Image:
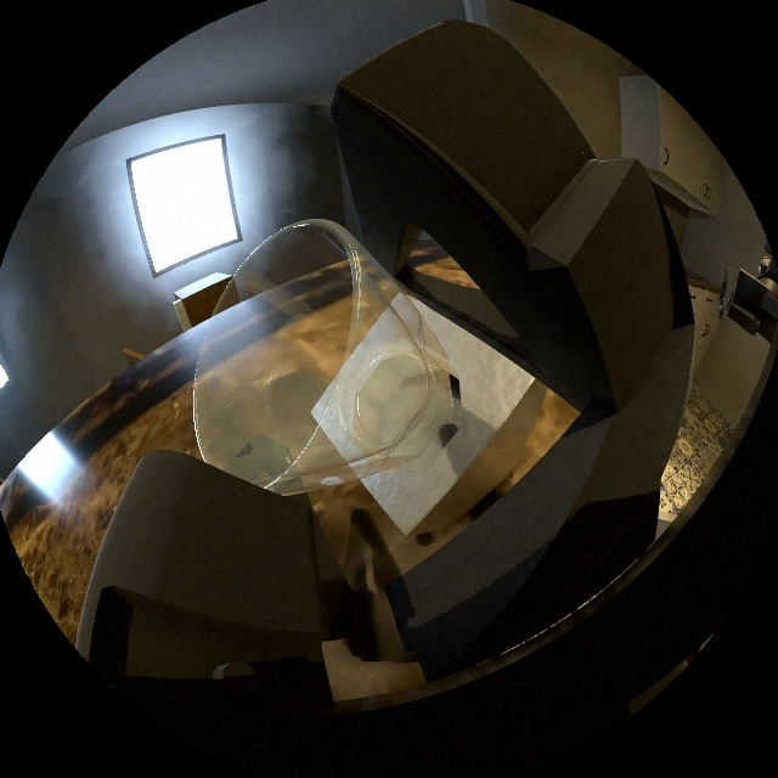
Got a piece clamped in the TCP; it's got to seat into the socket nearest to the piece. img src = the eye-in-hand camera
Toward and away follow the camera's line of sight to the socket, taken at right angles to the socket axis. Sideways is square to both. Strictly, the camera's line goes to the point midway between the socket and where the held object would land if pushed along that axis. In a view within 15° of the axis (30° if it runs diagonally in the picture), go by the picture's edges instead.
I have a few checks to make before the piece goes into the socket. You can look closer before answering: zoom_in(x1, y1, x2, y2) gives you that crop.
zoom_in(190, 170, 580, 560)
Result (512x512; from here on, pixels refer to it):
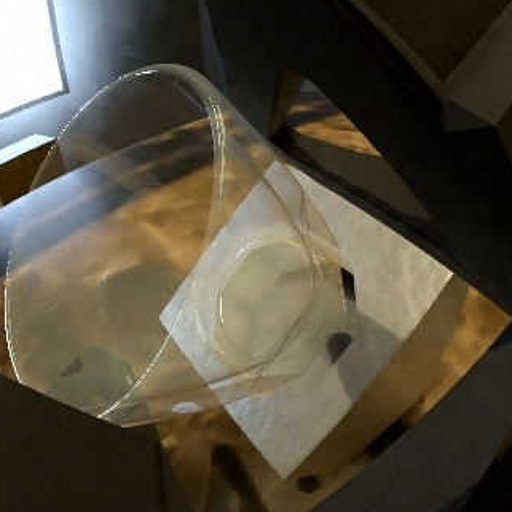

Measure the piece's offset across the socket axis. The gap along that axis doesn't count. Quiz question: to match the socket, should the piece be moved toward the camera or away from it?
Away from it

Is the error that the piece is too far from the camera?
No

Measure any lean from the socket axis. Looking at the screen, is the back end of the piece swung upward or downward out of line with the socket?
downward

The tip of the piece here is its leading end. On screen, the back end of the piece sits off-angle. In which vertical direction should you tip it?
Up

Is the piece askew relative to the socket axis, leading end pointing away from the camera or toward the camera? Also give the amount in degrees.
Away, 7°

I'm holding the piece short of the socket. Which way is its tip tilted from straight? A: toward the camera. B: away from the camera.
B

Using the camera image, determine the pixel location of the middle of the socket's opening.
(278, 312)

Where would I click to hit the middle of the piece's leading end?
(270, 297)

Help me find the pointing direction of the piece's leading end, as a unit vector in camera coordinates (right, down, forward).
[0.51, 0.19, 0.84]

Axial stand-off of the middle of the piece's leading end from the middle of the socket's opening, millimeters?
16 mm

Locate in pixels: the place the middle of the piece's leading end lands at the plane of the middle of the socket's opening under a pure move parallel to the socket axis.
(291, 310)
